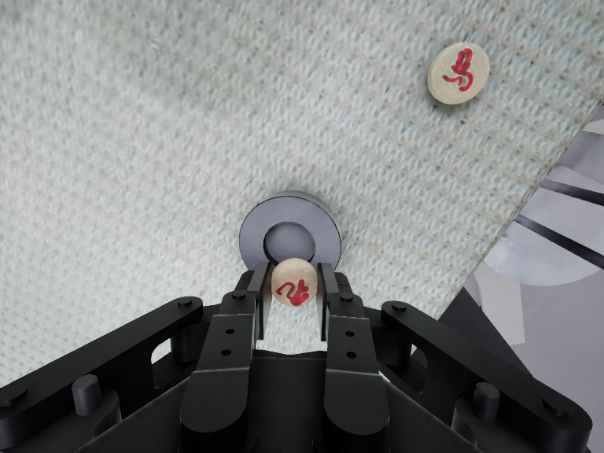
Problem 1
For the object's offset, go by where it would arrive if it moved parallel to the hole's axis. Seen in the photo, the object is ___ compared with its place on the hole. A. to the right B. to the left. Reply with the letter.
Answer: A
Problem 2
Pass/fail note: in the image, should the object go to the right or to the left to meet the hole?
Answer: To the left
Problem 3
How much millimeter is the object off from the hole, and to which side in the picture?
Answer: 8.4 mm to the right
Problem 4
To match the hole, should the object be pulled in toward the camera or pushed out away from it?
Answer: Pulled in
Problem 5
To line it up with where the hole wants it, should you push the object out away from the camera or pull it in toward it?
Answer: Pull in
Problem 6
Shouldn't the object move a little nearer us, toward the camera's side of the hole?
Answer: Yes
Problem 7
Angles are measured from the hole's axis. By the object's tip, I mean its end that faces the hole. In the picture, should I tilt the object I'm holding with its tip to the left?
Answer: No
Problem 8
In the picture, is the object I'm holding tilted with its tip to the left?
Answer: Yes
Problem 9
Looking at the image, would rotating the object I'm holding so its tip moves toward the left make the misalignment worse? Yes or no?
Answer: Yes
